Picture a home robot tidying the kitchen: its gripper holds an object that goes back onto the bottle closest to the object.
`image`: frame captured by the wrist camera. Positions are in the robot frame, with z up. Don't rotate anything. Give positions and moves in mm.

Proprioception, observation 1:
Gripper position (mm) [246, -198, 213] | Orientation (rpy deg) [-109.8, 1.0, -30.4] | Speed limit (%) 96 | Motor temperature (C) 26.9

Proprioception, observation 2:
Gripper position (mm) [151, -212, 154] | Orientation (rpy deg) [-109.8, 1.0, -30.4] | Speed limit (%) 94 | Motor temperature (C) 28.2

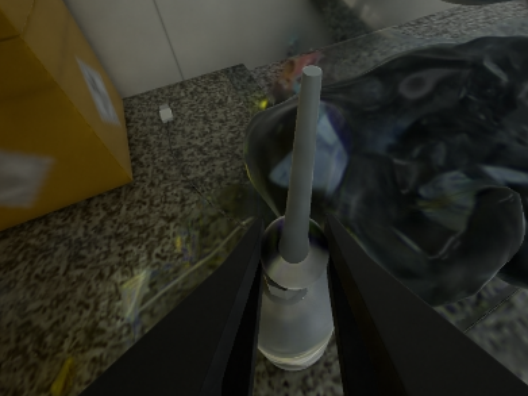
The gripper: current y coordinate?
-212

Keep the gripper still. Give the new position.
[151, -212, 154]

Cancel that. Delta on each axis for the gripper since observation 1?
[-95, -14, -59]

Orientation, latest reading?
[-109.8, 1.0, -30.4]
